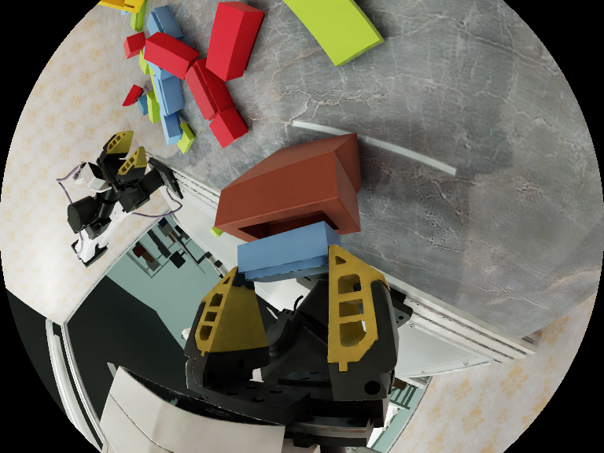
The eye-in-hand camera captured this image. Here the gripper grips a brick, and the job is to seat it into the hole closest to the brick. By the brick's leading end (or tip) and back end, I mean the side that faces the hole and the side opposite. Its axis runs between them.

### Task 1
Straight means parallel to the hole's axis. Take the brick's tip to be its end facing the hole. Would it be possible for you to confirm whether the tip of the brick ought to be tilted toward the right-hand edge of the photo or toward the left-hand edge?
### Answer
It ought to be tilted toward the right-hand edge.
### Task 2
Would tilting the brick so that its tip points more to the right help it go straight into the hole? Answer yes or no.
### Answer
yes
